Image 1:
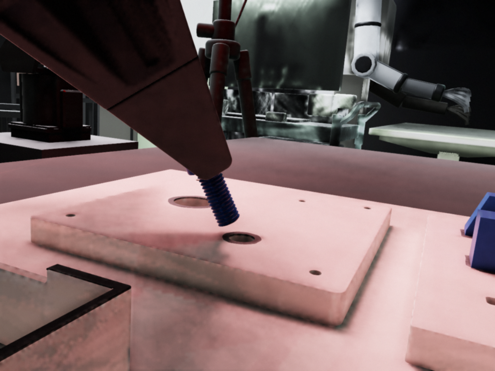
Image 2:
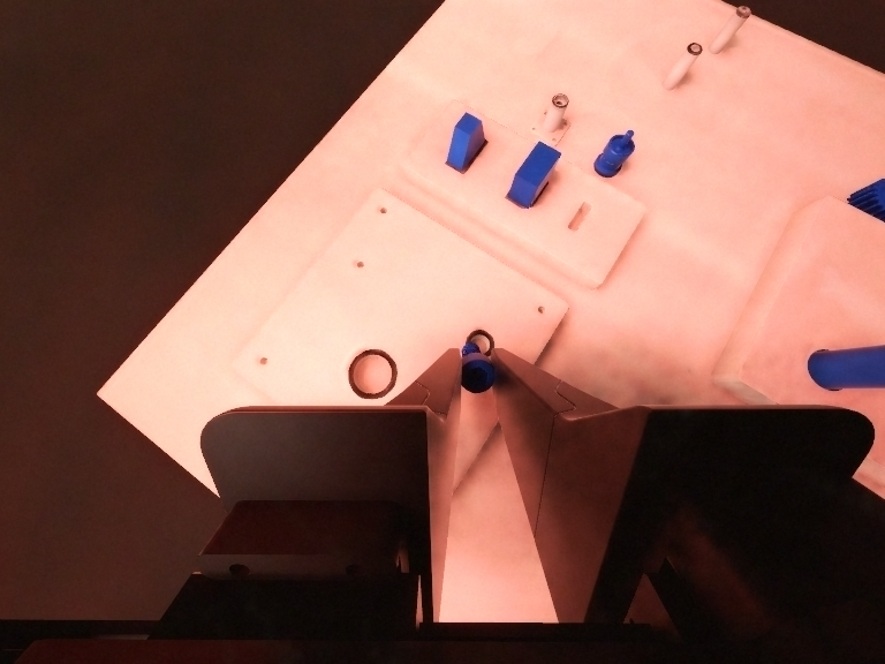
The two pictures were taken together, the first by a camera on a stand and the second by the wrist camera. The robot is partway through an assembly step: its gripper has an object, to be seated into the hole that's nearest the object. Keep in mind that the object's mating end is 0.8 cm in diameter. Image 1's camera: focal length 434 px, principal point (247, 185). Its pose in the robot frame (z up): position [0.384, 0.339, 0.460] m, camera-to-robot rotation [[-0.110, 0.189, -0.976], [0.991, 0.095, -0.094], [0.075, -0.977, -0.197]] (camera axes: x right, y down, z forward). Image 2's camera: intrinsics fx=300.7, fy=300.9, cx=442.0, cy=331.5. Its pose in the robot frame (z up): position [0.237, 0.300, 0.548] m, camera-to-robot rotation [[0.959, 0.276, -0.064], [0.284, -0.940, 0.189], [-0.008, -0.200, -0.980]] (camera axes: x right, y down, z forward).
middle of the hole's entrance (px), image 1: (241, 237)
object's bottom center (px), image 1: (229, 220)
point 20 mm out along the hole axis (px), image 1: (246, 178)
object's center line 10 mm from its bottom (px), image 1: (217, 194)
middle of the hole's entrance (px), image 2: (480, 344)
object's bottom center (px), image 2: (470, 351)
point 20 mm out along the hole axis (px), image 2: (486, 335)
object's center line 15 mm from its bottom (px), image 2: (473, 363)
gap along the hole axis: 4.4 mm
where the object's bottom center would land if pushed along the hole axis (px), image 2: (469, 352)
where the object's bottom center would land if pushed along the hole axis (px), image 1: (228, 233)

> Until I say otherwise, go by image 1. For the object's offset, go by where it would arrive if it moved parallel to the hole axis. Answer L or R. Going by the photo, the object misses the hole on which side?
L

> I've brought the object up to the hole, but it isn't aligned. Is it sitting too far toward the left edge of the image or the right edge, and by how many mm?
The left edge, 4.6 mm

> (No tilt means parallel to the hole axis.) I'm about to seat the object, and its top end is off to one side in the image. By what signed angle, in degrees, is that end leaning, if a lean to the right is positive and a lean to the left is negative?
-26°

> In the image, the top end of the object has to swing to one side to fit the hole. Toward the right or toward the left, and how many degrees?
Toward the right, 26°

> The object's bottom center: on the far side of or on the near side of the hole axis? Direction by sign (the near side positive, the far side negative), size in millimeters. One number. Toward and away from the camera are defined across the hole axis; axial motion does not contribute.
-3.9

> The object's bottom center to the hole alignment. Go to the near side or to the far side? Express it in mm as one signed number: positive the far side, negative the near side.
-3.9

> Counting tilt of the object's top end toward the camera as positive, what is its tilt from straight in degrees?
5°

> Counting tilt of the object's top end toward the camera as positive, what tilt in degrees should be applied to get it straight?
-5°
